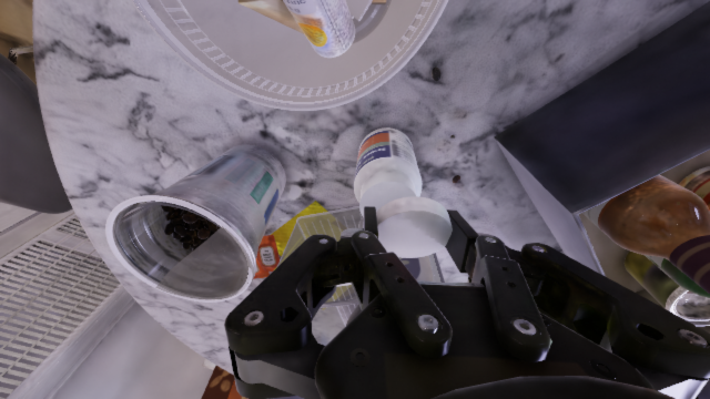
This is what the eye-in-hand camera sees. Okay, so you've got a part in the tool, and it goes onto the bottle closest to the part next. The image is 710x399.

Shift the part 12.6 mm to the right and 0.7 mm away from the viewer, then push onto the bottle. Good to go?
Not yet. That move goes the wrong way. Swing the part's rear end 11.6 degrees toward the viewer, pivoting on its leading end. Move the part 12.6 mm to the left and 0.7 mm away from the viewer. Then push it straight on.
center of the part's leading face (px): [410, 223]
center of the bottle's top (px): [388, 207]
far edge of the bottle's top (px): [391, 229]
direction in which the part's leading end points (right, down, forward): [0.05, -0.71, 0.70]
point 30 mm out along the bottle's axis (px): [390, 235]
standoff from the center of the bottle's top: 20.5 mm
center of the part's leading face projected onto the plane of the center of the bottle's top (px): [407, 204]
